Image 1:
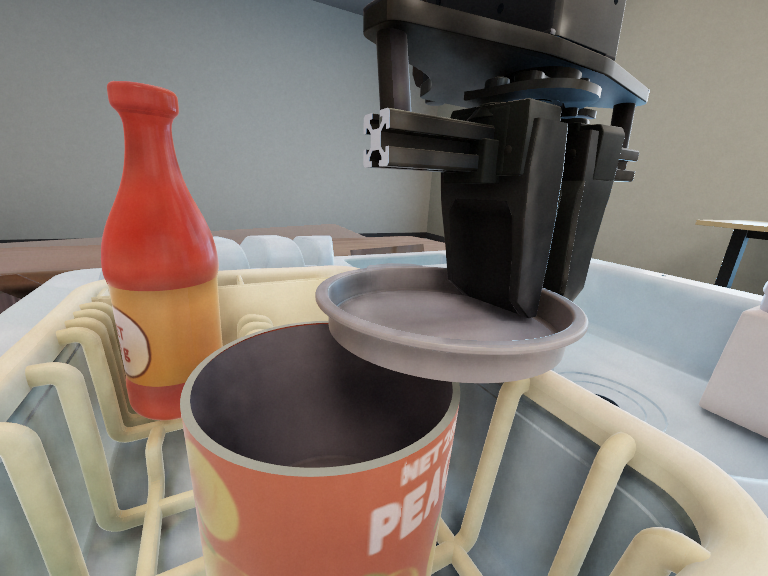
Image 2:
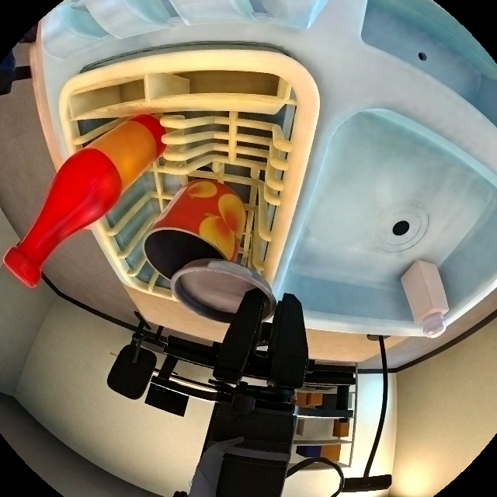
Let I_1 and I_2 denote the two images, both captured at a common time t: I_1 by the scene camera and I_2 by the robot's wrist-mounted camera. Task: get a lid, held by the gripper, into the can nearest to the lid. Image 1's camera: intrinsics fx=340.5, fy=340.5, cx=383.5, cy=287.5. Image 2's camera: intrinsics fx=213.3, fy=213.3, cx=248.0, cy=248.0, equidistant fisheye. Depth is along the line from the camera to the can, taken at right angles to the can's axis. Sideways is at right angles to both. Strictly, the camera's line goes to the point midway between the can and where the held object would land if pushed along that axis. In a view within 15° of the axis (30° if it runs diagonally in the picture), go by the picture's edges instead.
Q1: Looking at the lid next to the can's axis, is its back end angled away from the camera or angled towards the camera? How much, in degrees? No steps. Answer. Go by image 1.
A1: Away, 2°
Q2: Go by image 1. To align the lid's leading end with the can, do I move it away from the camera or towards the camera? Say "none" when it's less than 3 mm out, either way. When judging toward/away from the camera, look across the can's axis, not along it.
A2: Towards
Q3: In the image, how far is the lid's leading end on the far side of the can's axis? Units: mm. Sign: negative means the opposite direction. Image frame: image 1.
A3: 10.7
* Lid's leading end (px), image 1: x=440, y=323
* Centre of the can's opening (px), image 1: x=329, y=371
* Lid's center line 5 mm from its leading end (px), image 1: x=442, y=305
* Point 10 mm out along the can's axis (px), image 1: x=329, y=333
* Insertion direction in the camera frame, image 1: [-0.06, 0.95, 0.29]
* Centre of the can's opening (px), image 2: x=185, y=263
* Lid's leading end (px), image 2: x=224, y=290
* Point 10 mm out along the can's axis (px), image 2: x=179, y=276
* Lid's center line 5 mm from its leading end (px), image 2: x=222, y=297
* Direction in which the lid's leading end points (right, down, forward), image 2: [0.16, -0.71, 0.69]
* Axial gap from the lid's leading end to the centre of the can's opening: 10.0 mm
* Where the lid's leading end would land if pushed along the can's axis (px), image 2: x=228, y=277
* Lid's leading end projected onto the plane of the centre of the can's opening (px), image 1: x=436, y=357
